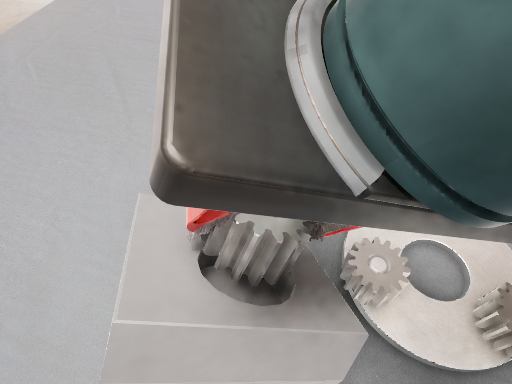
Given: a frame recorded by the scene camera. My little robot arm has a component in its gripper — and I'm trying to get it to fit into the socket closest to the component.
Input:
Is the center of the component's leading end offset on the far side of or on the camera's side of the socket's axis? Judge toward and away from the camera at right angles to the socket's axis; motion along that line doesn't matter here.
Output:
far side
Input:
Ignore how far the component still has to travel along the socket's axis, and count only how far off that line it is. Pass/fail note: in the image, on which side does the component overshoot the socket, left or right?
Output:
Left
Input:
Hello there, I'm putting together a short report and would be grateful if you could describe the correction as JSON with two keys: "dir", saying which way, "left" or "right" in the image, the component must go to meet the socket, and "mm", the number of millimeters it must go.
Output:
{"dir": "right", "mm": 3.7}
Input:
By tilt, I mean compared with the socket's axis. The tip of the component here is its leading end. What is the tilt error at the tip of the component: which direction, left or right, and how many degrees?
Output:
Left, 5°
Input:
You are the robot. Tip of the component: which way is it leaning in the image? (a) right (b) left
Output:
b
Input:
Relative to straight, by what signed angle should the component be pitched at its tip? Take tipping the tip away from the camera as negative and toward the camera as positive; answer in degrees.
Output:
+12°
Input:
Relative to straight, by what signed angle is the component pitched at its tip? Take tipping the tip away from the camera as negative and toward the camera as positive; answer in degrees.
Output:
-12°
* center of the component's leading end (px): (246, 247)
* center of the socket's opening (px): (247, 268)
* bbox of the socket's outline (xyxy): [197, 240, 295, 305]
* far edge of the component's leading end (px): (257, 221)
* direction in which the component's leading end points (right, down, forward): [-0.36, 0.78, 0.52]
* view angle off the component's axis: 49°
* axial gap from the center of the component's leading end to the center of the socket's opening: 0.93 cm
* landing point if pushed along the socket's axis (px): (240, 264)
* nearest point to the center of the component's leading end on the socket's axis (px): (253, 251)
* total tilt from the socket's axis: 13°
